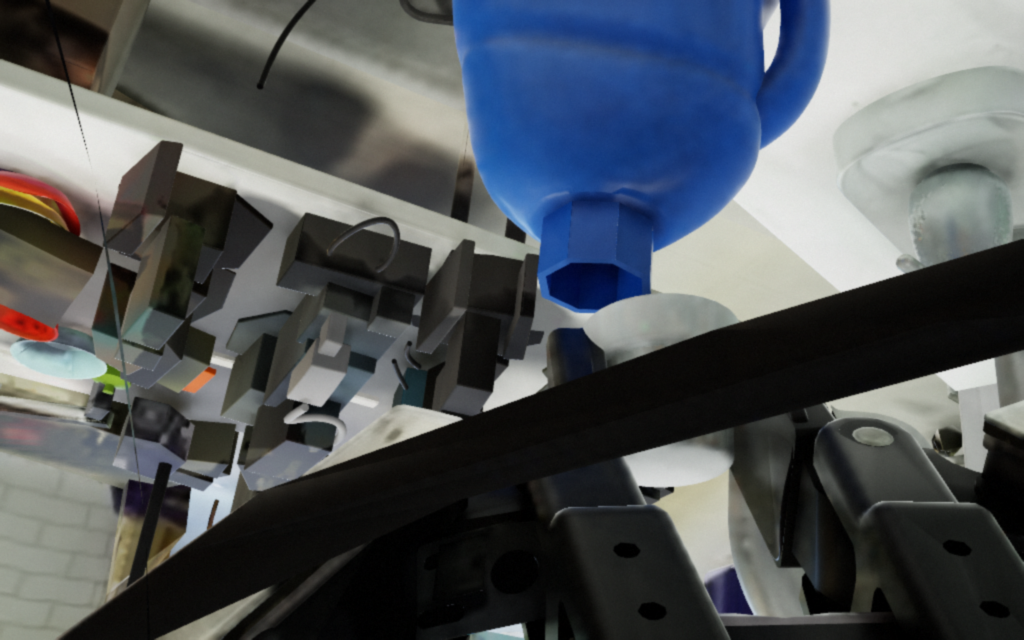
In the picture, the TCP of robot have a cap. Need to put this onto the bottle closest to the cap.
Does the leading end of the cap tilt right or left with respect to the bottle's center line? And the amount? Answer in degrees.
left, 6°

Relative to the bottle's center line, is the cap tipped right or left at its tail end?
right

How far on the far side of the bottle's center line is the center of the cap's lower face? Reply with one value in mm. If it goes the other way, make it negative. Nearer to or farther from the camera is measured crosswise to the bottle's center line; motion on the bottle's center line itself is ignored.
-3.1

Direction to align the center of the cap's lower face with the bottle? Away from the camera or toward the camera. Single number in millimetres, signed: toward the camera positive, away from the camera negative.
-3.1
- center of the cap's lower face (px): [659, 329]
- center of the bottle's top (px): [594, 287]
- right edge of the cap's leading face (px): [739, 326]
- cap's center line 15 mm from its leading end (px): [667, 415]
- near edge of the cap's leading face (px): [664, 290]
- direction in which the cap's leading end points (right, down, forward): [-0.01, -0.88, 0.47]
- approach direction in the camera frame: [0.10, -0.88, 0.46]
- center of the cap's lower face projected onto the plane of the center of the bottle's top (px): [661, 282]
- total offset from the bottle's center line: 11.5 mm
